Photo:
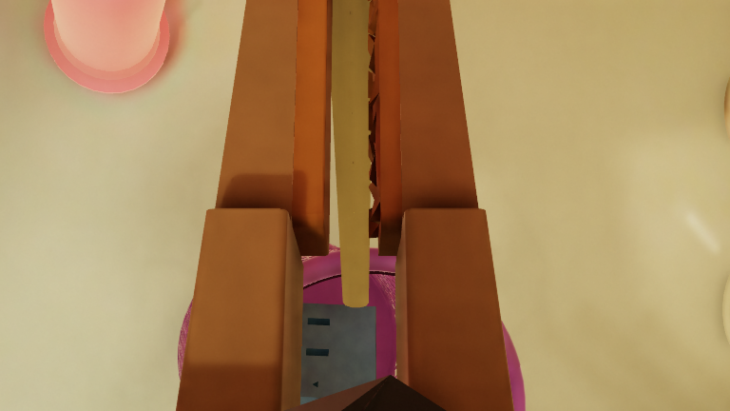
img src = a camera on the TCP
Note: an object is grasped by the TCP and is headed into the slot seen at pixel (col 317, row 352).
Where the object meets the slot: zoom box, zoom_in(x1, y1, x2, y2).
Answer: zoom_in(220, 181, 450, 411)
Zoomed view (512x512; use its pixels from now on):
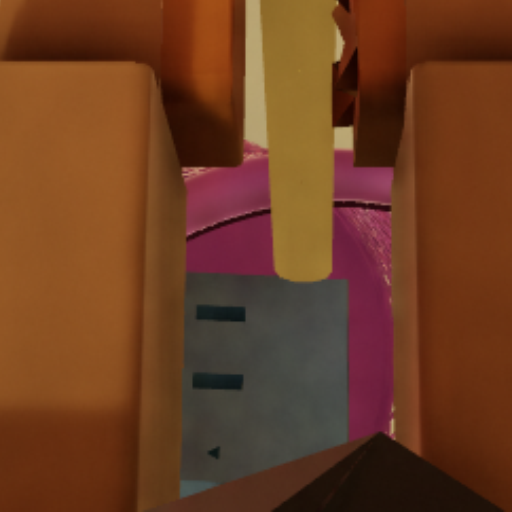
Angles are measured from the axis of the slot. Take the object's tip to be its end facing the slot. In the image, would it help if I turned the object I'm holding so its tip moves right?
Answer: No
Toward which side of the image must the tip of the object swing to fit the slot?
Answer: Left
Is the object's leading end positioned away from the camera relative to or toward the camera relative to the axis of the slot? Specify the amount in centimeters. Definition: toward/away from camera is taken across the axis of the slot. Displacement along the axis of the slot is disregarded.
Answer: toward, 1.06 cm
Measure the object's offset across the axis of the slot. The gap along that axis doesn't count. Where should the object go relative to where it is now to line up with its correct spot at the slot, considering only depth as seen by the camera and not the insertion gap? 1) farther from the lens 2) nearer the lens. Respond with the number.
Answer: 1
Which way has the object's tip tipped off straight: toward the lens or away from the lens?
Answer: Away from the lens, by 4°.
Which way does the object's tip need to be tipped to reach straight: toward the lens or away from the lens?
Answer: Toward the lens, by 4°.
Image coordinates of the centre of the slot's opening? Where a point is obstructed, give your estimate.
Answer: [217, 381]
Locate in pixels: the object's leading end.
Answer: [303, 276]
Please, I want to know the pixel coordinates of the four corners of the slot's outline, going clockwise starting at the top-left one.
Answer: [193, 372], [243, 374], [242, 390], [192, 388]
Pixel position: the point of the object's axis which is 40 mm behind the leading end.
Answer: [299, 75]
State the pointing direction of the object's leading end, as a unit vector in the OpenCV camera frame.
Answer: [0.00, 0.52, 0.86]
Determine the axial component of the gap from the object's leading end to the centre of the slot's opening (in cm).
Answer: 5.31 cm
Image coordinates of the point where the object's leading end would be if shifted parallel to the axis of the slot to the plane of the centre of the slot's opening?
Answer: [268, 467]
